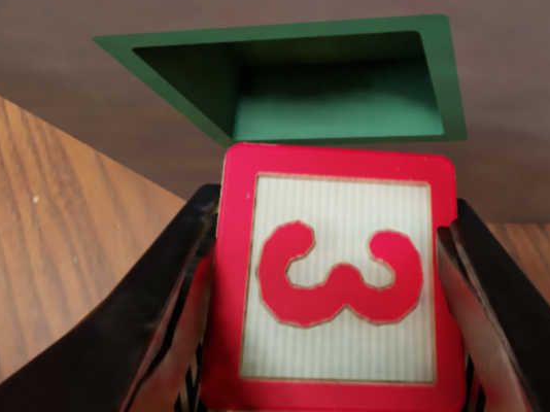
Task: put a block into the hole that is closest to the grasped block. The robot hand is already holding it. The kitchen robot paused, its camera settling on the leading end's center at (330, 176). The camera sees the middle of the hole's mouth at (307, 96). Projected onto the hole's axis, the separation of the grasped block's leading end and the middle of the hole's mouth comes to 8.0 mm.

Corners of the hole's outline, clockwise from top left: (128, 47), (419, 30), (445, 134), (233, 140)
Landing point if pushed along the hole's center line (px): (333, 124)

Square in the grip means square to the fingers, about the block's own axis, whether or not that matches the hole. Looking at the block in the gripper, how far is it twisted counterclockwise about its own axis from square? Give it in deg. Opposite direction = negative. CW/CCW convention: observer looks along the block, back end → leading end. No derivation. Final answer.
-6

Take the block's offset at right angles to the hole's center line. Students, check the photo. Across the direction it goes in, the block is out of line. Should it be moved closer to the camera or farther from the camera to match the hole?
Closer

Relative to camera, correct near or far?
Near

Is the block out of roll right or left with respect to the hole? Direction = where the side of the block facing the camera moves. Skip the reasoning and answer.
Right

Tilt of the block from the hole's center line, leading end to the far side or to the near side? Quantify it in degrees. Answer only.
Near side, 1 deg

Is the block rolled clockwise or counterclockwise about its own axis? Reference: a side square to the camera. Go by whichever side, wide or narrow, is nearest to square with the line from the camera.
Clockwise

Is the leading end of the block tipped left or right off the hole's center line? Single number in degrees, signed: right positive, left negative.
-1

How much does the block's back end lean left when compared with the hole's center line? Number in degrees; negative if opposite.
-1
